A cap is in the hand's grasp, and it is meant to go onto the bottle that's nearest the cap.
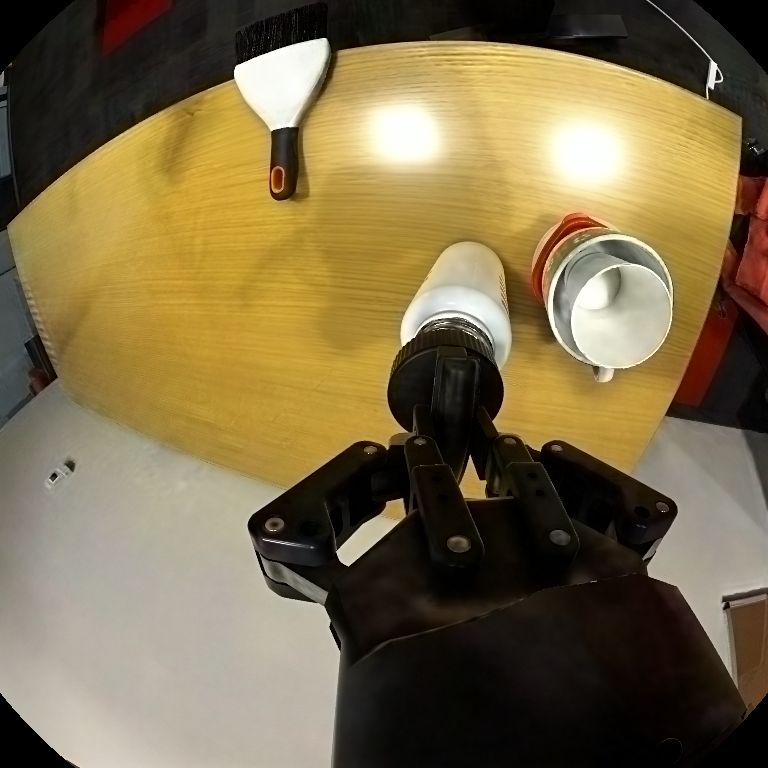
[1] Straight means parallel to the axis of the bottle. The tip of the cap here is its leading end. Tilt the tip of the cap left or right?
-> Right
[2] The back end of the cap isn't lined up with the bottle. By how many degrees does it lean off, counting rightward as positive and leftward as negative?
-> +10°
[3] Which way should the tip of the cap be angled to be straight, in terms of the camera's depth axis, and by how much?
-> Toward the camera, 4°
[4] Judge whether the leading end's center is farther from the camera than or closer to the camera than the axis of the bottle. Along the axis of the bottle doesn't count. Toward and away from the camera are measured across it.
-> Closer
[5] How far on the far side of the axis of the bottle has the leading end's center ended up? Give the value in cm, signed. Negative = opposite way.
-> -0.7
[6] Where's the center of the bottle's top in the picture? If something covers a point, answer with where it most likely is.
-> [450, 364]
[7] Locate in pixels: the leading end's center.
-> [444, 378]
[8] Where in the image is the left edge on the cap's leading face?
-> [390, 369]
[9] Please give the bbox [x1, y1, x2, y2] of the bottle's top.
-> [410, 326, 490, 397]
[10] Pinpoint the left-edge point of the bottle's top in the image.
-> [409, 354]
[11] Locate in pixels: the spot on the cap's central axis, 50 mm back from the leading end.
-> [448, 429]
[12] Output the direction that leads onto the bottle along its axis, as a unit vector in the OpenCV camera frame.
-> [0.28, -0.55, 0.78]
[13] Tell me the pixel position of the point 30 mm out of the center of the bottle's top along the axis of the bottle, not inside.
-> [444, 388]
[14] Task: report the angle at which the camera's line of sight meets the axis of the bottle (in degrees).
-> 31 degrees
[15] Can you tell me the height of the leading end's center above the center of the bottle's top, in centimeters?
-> 2.9 cm
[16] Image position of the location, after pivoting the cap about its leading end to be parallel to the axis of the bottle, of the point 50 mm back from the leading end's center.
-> [430, 431]
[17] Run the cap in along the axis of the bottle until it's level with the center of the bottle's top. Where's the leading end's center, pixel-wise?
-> [449, 356]
